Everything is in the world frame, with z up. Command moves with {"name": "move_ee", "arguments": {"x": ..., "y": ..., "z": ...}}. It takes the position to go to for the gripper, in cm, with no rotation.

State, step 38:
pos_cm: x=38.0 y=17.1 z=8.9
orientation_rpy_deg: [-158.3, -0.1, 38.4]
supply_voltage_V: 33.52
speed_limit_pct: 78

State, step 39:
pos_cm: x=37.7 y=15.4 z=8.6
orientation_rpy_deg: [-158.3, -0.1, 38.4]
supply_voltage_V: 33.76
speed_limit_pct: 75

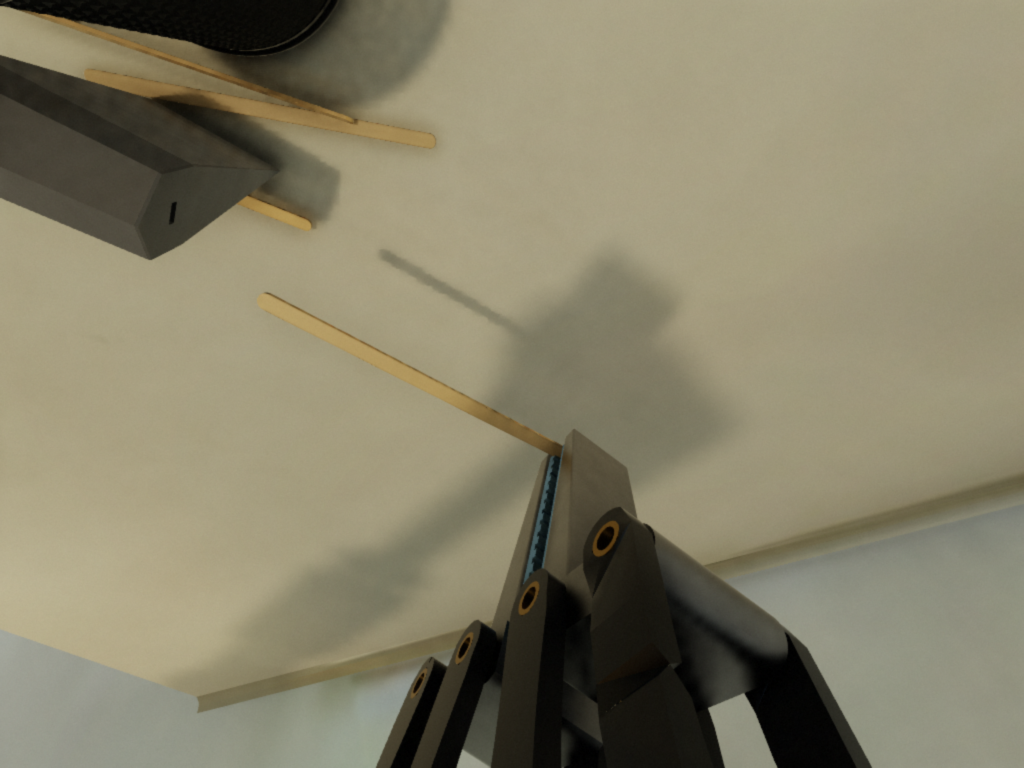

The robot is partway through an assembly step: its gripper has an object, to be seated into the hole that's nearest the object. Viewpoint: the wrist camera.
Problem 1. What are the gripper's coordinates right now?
x=37.7 y=15.4 z=8.6
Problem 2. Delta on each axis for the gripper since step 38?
x=-0.3 y=-1.7 z=-0.3
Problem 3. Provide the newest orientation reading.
[-158.3, -0.1, 38.4]
